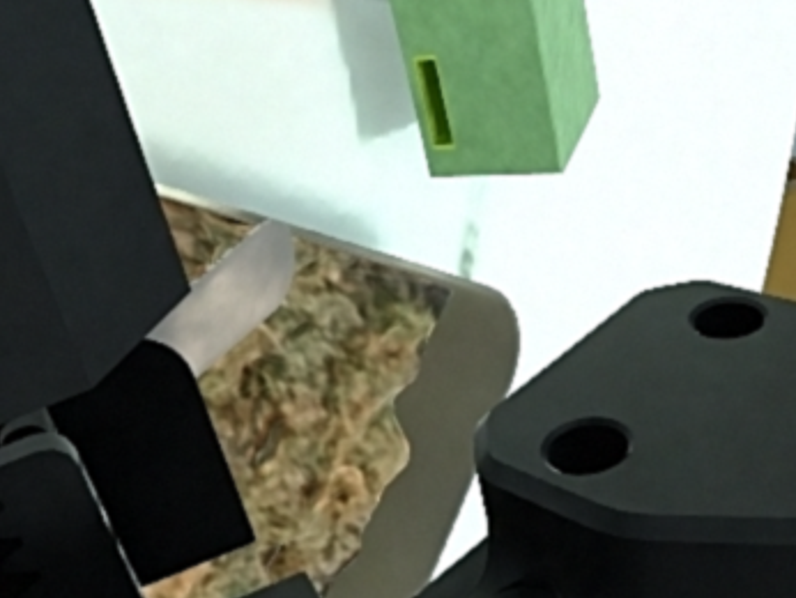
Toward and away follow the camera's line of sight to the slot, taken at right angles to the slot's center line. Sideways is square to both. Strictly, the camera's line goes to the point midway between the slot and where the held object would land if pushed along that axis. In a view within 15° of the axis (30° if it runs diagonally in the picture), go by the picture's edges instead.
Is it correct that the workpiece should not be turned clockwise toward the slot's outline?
Yes
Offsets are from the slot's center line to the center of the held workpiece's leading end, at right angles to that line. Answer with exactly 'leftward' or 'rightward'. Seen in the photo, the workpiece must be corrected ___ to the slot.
rightward
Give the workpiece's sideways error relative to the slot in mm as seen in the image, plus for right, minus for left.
-4 mm
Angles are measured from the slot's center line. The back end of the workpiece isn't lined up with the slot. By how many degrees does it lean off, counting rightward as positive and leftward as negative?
-6°
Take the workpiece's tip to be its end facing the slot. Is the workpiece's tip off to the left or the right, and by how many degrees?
The right, 6°
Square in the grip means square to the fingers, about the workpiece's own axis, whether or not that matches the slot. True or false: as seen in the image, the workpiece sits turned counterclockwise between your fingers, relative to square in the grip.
False
